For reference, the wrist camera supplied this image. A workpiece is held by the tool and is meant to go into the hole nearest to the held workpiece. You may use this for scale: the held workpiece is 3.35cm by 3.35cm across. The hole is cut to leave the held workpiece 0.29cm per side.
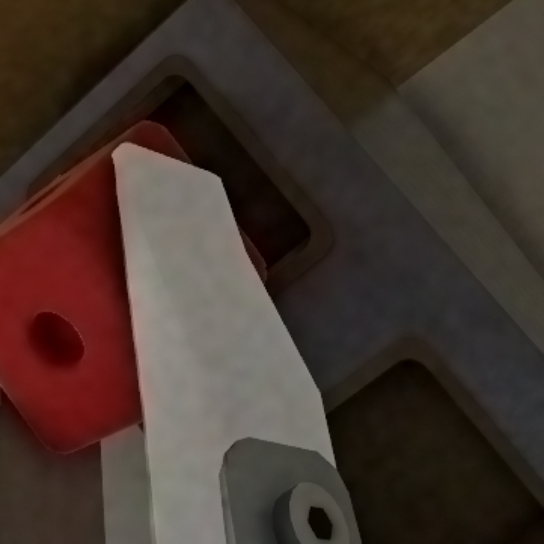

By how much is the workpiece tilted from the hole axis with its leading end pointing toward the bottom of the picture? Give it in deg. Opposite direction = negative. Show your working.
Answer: Leading end at (150, 228)
30 mm back along its center line: (66, 328)
If it were straight, that would be at (78, 274)
The difference has a component of 58.8 px toward the bottom of the picture
At about 6.84 px/mm, that's 58.8 / 6.84 = 8.6 mm
Its back end leans asin(8.6 / 30) = 17° that way, so its leading end points toward the top of the picture
=> -17
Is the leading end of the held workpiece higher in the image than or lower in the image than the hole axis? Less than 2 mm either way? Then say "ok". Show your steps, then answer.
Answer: Leading end at (150, 228), hole at (169, 215)
Gap along the axis ≈ 10.1 mm
Pushed straight in, it lands at (169, 216)
Its miss has a component of 0.8 px toward the bottom of the picture
Scale that way ≈ 5.36 px/mm
Offset = 0.8 / 5.36 = 0.1 mm
=> ok
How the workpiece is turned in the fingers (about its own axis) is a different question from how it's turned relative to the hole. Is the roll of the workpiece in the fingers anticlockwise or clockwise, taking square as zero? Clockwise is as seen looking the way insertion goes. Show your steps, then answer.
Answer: Across its leading end, its midline runs from (95, 153) to (206, 304)
Square in the fingers, that would run from (86, 161) to (217, 297)
So it's rolled about 9° clockwise
=> clockwise
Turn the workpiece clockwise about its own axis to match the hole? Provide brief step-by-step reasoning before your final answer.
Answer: Across its leading end, its midline runs from (95, 153) to (206, 304)
Matched to the hole, that would run from (88, 159) to (215, 298)
So it's rolled about 8° clockwise
=> no
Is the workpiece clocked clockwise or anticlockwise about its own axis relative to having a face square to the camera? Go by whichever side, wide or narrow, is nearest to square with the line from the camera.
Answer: clockwise
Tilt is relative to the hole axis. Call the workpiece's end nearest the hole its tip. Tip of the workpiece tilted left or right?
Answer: Right
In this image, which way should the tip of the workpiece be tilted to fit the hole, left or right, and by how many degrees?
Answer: Left, 5 degrees
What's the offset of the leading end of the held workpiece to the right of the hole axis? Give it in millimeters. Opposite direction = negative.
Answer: 0.1
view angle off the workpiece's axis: 40°
